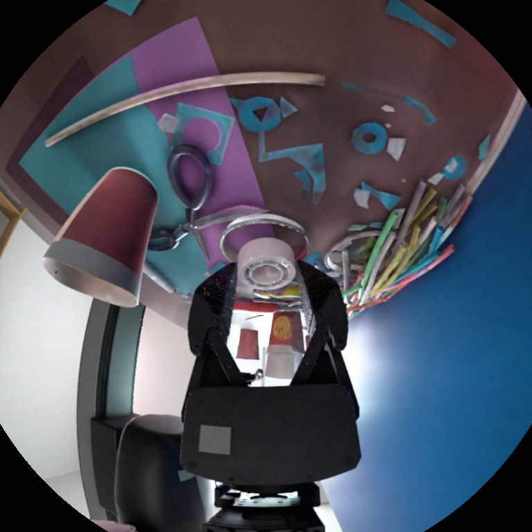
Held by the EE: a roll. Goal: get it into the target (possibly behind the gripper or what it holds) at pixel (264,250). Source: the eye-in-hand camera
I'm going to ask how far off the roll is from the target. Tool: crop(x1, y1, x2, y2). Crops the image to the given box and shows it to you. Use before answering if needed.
crop(210, 190, 360, 340)
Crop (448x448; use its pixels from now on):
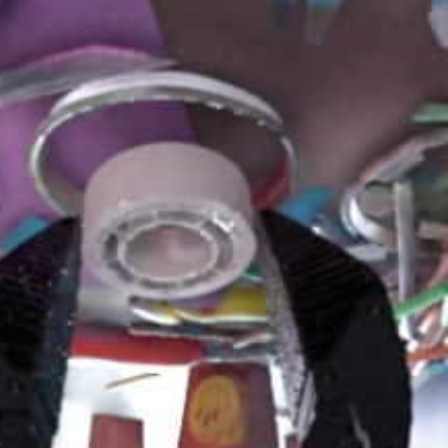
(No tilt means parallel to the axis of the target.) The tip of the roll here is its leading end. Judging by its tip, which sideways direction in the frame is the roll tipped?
Left
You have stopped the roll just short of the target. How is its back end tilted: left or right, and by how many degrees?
Right, 2.9°
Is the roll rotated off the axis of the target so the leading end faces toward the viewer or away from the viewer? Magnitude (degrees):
Away, 10.8 deg
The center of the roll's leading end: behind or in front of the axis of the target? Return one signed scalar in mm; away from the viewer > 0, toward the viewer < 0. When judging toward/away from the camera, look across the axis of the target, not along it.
3.9
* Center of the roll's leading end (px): [167, 201]
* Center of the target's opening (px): [163, 179]
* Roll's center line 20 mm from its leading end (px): [168, 252]
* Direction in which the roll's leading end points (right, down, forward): [-0.02, -0.78, 0.63]
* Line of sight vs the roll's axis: 48.9 deg
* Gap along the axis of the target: 5.6 mm
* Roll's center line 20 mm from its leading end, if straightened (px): [165, 258]
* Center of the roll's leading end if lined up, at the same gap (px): [163, 194]
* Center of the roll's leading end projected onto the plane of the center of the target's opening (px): [167, 186]
